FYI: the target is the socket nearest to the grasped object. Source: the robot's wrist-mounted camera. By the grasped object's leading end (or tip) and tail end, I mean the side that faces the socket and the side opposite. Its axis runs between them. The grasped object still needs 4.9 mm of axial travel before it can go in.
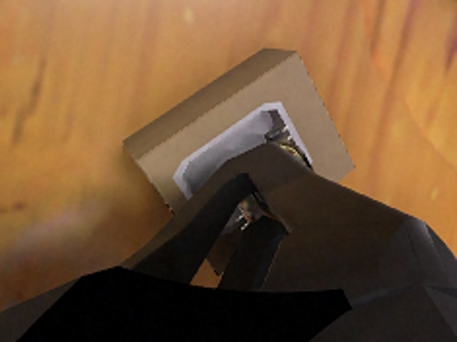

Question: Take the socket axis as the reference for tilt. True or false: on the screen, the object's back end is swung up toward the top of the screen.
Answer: True
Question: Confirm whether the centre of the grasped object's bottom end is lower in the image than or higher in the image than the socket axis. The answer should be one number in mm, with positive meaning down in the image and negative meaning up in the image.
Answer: 1
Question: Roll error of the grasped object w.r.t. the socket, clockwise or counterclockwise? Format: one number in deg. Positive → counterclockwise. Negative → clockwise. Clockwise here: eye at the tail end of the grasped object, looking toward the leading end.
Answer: 0.7
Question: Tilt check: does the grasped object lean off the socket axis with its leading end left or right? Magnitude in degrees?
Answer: 8.2° left
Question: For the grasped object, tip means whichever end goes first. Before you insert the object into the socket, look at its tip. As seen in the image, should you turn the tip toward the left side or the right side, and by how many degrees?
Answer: The right side, 8.2 degrees
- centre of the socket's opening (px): (247, 168)
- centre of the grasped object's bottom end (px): (261, 175)
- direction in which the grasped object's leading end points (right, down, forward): [-0.54, -0.07, 0.84]
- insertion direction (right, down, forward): [-0.41, -0.18, 0.89]
